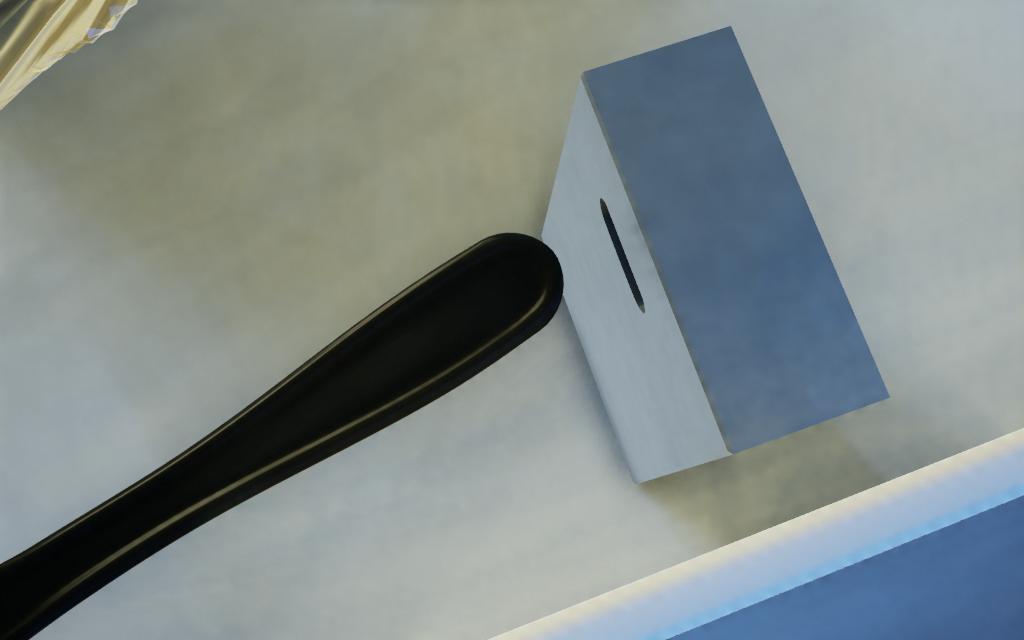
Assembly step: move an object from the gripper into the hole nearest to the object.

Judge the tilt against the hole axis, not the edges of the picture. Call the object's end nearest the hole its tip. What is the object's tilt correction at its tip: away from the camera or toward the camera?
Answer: The tip needs 2° away from the camera.

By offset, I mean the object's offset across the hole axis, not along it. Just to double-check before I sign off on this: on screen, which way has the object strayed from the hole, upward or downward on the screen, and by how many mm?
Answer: Upward, 3.9 mm

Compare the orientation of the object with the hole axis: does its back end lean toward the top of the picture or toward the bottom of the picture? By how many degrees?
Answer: down, 15°

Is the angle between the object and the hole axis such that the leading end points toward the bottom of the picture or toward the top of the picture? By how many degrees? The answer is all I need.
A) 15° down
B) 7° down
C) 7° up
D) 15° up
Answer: D

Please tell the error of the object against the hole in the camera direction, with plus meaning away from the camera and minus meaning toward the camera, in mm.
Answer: +2.6 mm

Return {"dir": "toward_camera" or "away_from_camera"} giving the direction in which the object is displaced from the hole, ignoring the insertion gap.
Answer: {"dir": "away_from_camera"}
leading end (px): [554, 254]
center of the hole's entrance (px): [621, 255]
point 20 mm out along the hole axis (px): [514, 291]
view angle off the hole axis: 77°
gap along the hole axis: 10.8 mm
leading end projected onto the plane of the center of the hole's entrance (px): [611, 235]
